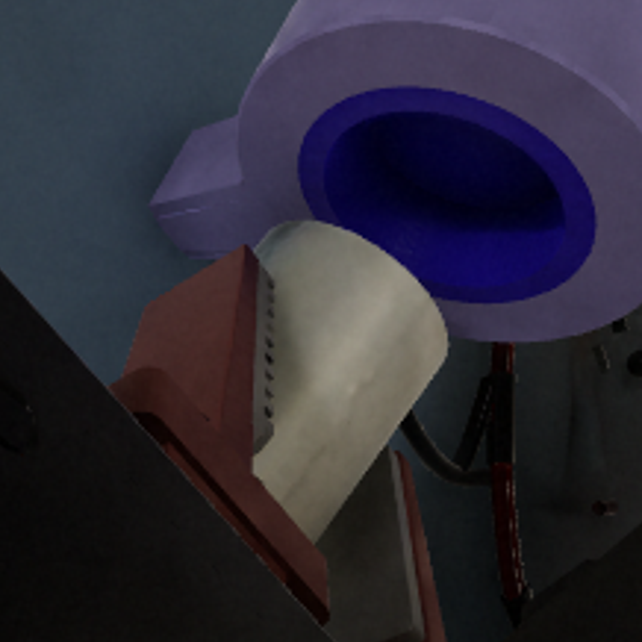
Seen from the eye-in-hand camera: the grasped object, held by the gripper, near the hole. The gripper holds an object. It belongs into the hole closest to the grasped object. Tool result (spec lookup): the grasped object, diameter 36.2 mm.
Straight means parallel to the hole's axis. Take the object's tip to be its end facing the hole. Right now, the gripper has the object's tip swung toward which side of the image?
Right
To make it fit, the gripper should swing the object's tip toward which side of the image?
Left
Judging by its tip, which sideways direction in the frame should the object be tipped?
Left
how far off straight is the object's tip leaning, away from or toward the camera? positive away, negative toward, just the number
-3°
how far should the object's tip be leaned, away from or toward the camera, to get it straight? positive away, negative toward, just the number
+3°
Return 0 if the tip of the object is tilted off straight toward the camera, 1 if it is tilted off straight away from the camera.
0
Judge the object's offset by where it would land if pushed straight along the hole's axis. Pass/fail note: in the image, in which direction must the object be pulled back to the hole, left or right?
Right
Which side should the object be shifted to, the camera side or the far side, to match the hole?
The camera side, 19.0 mm.
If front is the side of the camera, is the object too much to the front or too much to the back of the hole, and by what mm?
Too much to the back, 19.0 mm.
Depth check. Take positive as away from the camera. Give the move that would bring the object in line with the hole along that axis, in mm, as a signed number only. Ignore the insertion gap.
-19.0
